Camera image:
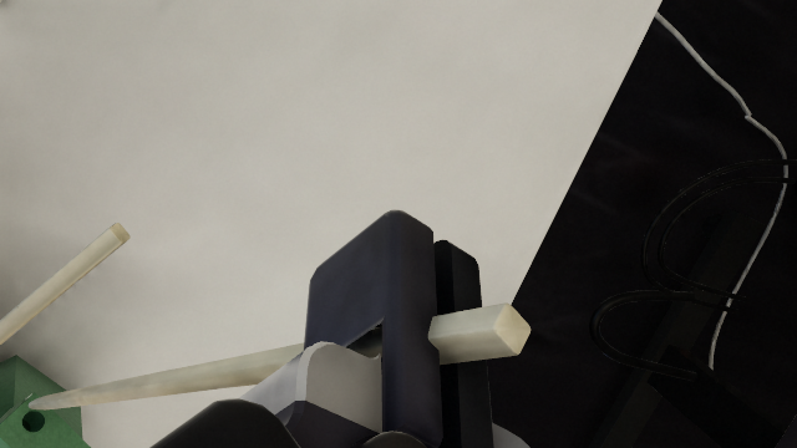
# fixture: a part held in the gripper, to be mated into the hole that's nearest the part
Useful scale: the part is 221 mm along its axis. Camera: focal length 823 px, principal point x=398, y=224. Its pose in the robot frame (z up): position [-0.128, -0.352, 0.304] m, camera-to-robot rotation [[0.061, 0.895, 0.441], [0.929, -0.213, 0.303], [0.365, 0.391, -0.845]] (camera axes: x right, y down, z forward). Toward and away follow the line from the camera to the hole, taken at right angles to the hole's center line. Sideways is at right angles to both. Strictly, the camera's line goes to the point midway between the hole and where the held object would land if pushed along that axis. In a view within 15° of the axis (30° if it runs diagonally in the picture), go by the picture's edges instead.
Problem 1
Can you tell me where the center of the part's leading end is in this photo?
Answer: x=31, y=405
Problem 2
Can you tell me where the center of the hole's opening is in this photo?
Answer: x=33, y=421
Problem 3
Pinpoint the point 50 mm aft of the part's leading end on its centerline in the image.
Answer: x=78, y=397
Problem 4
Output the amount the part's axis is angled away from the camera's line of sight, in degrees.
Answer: 14°
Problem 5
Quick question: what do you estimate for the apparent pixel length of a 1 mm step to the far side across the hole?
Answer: 3.3
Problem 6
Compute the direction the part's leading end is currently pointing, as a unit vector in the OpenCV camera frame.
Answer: [-0.60, 0.21, 0.77]
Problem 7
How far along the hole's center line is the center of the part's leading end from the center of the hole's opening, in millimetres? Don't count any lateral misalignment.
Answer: 0.2 mm
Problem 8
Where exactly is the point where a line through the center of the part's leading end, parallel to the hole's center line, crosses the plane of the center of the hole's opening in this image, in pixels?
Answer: x=31, y=405
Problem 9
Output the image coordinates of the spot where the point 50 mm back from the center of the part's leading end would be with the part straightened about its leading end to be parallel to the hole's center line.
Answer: x=78, y=376
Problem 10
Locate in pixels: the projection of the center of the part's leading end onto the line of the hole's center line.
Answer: x=33, y=421
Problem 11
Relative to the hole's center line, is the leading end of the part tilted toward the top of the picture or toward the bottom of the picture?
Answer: up
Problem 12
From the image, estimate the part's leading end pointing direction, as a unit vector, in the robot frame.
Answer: [0.49, -0.37, -0.79]
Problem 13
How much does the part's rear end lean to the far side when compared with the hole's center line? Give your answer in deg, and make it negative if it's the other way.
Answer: -3
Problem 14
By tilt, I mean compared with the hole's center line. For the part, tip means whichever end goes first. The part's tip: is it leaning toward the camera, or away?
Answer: away
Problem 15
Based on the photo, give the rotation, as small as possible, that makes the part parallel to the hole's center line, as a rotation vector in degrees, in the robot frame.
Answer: [-3, -6, 1]
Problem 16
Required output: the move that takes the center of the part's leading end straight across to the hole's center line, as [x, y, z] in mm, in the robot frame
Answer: [4.0, -0.3, 3.4]
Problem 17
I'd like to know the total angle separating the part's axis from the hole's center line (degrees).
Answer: 7°
